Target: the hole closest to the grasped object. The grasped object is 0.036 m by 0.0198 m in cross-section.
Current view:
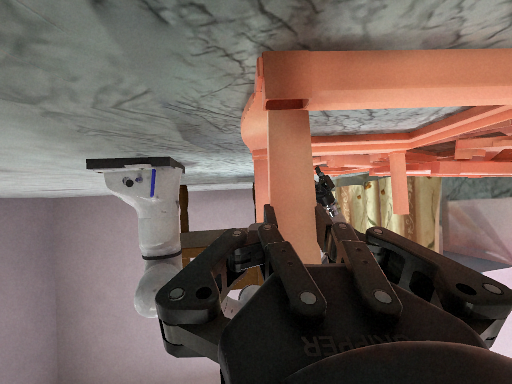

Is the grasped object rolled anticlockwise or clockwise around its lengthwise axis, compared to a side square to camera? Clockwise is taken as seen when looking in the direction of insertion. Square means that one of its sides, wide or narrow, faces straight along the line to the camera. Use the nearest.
clockwise
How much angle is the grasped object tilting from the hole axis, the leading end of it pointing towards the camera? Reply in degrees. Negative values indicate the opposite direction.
-14
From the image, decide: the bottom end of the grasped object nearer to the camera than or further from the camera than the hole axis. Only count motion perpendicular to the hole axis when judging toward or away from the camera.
further
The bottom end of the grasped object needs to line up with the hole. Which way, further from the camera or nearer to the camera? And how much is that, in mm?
8 mm nearer
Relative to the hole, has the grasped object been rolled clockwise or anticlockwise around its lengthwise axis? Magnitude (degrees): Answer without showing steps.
3° anticlockwise
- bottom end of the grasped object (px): (286, 117)
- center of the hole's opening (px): (286, 104)
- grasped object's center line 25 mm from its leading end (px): (288, 141)
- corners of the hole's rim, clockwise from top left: (266, 99), (310, 98), (303, 108), (264, 110)
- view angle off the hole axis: 67°
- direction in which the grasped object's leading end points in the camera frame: [-0.01, -0.97, 0.26]
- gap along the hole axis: 8 mm
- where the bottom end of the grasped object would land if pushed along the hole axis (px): (286, 108)
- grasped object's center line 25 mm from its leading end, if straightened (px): (288, 144)
